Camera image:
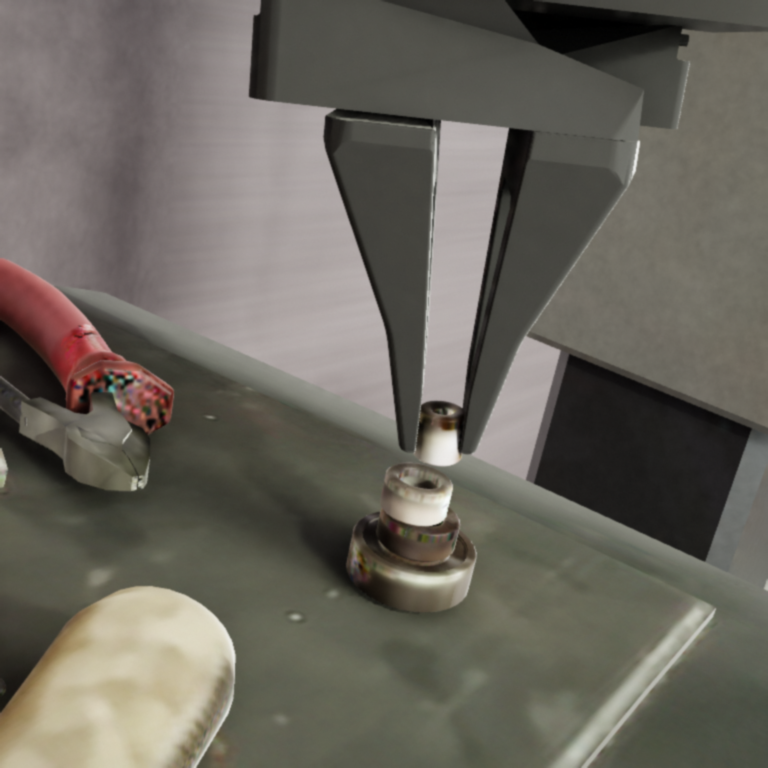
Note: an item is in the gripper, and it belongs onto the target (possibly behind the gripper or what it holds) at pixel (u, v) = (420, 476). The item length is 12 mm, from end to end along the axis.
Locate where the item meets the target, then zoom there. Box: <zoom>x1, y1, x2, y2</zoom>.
<zoom>330, 360, 510, 540</zoom>
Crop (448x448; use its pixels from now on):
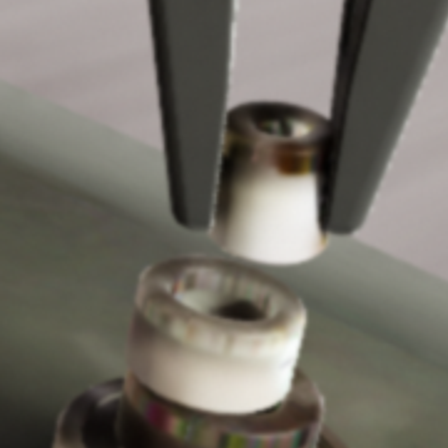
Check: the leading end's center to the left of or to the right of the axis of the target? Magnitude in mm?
2.6 mm right
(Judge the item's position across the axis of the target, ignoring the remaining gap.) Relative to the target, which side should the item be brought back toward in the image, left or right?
Left
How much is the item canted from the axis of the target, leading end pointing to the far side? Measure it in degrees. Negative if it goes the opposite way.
1
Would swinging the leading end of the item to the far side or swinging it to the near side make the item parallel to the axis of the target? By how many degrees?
1° to the near side
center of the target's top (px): (224, 290)
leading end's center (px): (265, 240)
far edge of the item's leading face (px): (270, 215)
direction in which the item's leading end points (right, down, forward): [-0.10, 0.92, 0.37]
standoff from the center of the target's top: 6.4 mm
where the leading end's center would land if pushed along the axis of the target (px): (250, 302)
